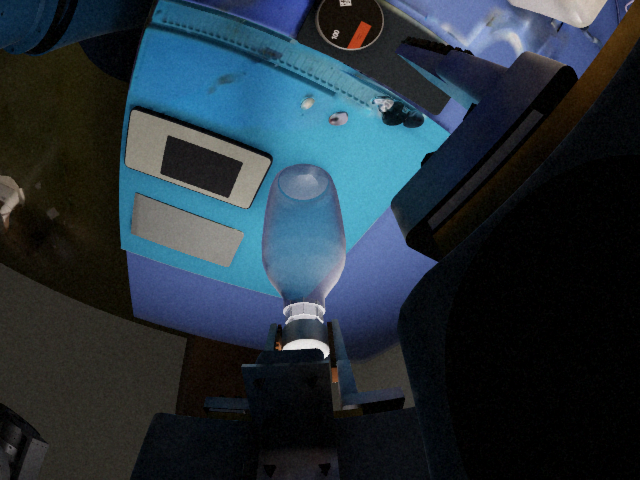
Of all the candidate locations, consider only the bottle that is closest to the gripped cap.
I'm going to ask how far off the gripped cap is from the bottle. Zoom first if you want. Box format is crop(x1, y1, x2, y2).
crop(270, 280, 370, 380)
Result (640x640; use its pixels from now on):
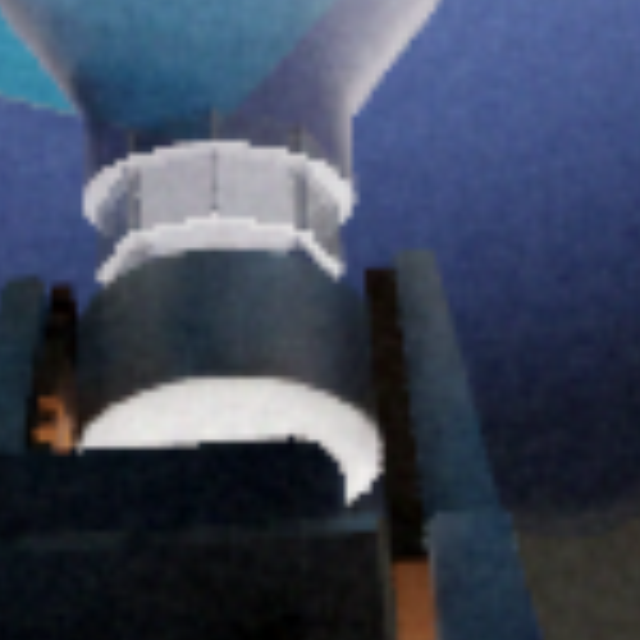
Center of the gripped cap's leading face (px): (225, 333)
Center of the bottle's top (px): (220, 274)
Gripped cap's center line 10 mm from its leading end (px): (227, 414)
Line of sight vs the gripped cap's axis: 53 degrees
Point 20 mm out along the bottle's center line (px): (223, 458)
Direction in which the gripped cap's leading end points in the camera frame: [-0.05, -0.56, 0.82]
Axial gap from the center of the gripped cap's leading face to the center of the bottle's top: 5.0 mm
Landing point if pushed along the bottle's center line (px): (225, 289)
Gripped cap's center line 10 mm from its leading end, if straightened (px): (227, 423)
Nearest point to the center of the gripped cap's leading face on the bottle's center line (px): (220, 319)
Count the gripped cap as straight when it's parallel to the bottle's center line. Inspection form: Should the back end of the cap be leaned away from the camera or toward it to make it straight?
The back end should be leaned 12° away from the camera.
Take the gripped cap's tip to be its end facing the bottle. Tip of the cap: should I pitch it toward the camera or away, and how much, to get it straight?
Toward, 12°
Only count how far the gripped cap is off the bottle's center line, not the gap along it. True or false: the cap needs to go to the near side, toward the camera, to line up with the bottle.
True
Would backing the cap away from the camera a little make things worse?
Yes
